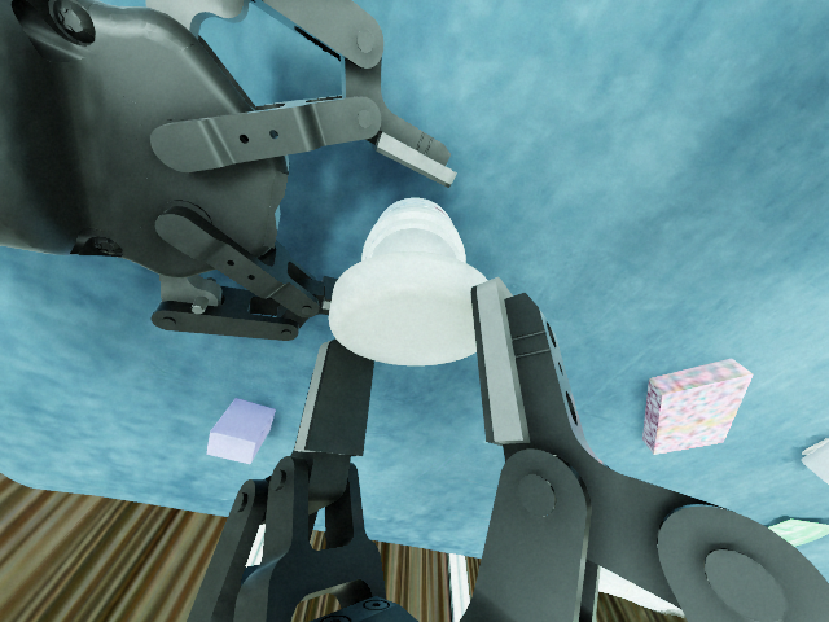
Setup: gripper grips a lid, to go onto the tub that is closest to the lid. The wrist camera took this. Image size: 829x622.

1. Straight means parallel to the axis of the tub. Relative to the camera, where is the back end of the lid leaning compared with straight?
Away from the camera

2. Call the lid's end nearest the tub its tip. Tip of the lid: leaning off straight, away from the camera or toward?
Toward
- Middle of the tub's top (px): [413, 273]
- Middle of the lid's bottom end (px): [413, 307]
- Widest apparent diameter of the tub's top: 99 px
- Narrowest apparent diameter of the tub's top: 90 px
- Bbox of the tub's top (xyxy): [364, 223, 462, 314]
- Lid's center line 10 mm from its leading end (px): [412, 332]
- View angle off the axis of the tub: 25 degrees
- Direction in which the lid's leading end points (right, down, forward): [0.02, -0.84, 0.54]
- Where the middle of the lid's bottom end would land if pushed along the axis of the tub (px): [414, 273]
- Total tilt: 25 degrees
